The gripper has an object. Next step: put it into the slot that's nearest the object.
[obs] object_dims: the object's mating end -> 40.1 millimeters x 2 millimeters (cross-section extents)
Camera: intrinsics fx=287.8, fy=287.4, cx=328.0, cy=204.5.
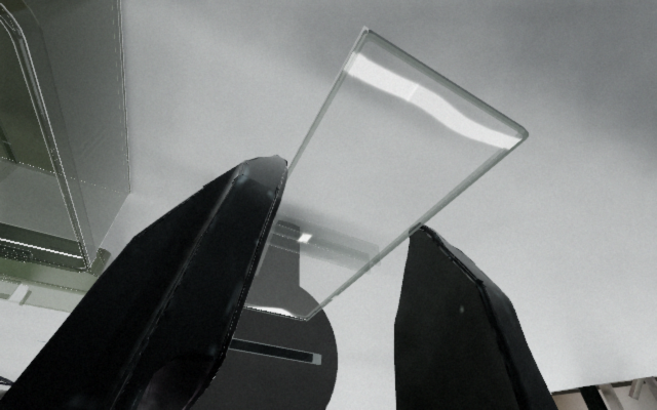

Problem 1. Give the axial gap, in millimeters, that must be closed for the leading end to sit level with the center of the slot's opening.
8 mm

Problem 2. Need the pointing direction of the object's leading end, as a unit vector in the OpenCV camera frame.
[-0.47, 0.61, 0.64]

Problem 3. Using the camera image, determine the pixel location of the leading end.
[263, 310]

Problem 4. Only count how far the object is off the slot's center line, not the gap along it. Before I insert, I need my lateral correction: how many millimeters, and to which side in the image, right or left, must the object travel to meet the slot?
6 mm, right

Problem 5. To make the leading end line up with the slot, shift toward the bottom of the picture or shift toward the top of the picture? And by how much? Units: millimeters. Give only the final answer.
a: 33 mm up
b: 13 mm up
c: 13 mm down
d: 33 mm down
c

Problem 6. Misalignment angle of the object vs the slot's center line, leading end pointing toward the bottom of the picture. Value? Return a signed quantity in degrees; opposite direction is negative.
+3

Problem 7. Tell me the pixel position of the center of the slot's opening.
[267, 350]

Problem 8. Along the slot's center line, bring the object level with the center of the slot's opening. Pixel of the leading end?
[258, 316]

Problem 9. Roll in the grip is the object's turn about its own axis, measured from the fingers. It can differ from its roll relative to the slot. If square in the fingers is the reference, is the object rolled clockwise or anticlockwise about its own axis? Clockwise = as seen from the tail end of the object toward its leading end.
anticlockwise

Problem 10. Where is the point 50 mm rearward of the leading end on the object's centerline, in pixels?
[315, 250]

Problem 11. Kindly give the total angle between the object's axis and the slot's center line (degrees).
3°
